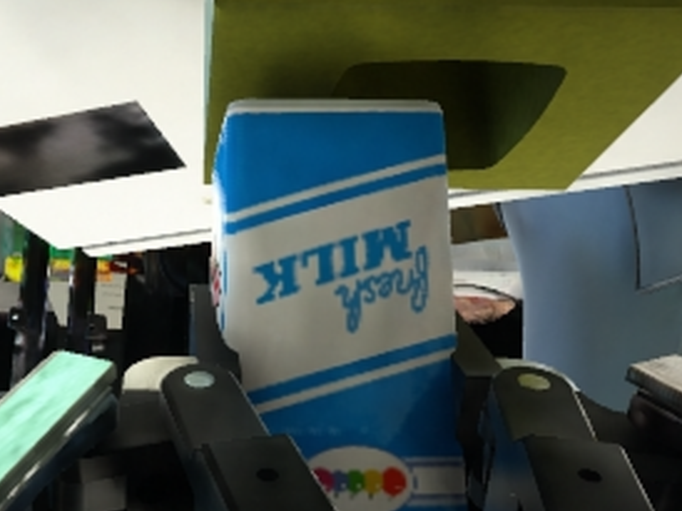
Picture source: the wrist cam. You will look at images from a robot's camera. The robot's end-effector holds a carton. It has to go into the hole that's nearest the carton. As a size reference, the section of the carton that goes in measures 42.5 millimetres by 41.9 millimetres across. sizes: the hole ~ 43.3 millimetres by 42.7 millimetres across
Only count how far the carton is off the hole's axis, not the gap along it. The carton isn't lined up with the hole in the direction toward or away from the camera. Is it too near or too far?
Too near

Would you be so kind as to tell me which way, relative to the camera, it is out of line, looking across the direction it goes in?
Toward the camera

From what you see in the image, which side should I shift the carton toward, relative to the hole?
The right

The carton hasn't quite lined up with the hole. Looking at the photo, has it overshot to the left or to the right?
It has overshot to the left.

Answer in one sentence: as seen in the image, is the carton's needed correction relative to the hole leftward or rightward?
Its needed correction is rightward.

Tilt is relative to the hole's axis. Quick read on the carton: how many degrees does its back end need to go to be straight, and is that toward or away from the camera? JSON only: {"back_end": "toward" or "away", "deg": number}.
{"back_end": "toward", "deg": 7}
